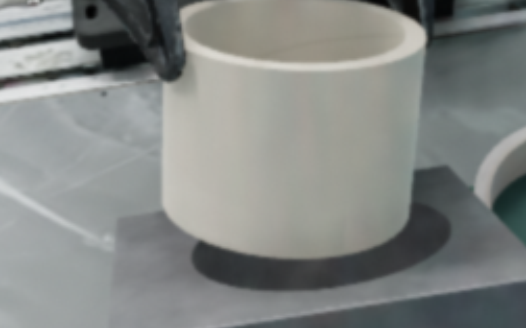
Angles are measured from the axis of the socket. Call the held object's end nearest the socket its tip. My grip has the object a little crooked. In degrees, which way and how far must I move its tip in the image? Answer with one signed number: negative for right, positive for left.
-10°

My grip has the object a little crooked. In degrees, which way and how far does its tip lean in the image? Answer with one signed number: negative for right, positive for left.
10°

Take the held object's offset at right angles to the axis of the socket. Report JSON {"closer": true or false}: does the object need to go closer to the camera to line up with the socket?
{"closer": true}

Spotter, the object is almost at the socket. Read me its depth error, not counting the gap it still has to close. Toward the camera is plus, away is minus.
-7.5 mm

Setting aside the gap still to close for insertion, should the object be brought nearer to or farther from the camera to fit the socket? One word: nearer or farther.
nearer

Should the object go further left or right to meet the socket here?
right

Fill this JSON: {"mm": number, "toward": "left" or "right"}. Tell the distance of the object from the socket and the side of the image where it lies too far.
{"mm": 9.2, "toward": "left"}

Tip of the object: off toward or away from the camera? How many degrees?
Away, 8°

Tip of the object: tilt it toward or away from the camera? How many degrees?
Toward, 8°
